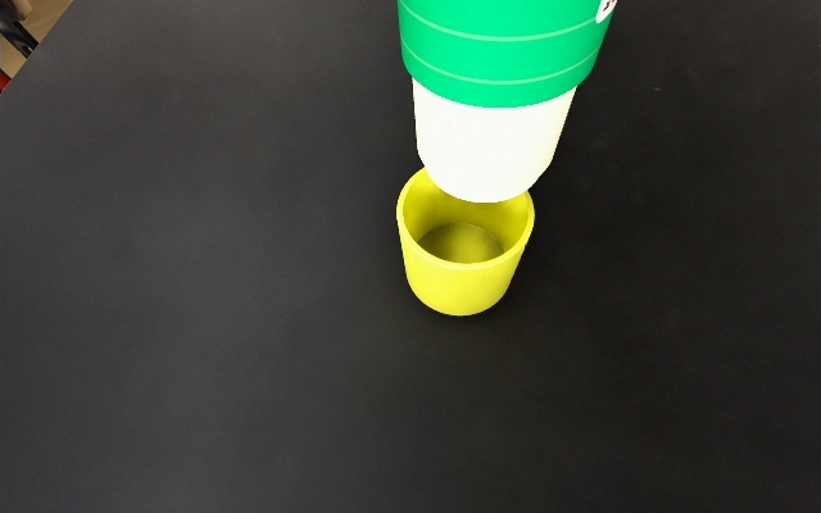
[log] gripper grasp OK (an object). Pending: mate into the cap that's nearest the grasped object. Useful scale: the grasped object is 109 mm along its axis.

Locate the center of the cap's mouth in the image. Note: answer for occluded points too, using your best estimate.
(464, 208)

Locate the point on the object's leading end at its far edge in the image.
(487, 117)

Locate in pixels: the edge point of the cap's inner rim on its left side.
(403, 201)

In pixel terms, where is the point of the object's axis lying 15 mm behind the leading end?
(490, 96)

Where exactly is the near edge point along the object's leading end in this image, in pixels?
(476, 204)

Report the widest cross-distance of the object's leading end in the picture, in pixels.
120

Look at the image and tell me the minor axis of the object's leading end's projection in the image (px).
87

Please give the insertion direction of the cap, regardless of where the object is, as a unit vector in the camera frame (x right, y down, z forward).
[0.05, 0.47, 0.88]

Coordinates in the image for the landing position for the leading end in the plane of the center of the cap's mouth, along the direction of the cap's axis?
(478, 184)

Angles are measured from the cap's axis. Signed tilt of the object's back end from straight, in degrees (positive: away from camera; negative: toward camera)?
+2°

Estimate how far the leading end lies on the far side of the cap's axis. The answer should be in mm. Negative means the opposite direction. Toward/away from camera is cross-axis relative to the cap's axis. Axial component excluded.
7.1

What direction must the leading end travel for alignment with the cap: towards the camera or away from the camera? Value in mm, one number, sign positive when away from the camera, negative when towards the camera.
-7.1
